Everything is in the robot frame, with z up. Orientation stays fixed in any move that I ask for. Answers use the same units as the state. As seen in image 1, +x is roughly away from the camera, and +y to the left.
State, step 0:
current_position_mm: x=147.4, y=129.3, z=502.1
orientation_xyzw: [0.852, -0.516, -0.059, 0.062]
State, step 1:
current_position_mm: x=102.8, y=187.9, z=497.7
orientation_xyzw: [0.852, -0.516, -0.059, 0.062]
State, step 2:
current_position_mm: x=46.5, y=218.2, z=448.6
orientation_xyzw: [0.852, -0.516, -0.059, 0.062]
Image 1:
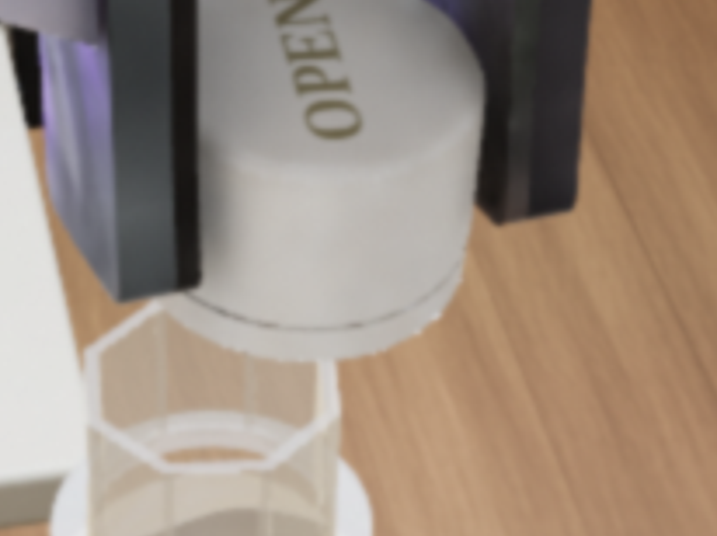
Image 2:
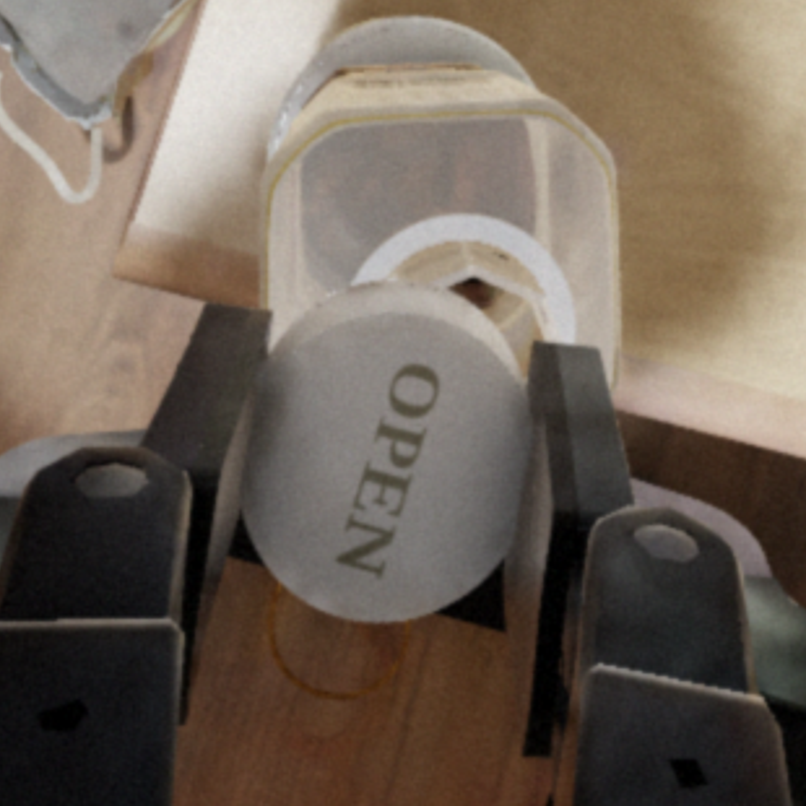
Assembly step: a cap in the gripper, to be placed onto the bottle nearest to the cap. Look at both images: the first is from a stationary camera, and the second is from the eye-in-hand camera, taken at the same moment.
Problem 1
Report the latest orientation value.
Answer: [0.852, -0.516, -0.059, 0.062]
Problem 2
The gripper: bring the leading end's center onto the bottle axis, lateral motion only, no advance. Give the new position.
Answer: x=39.3, y=225.3, z=448.6
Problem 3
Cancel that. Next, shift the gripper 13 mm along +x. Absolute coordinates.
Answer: x=59.5, y=218.2, z=448.6
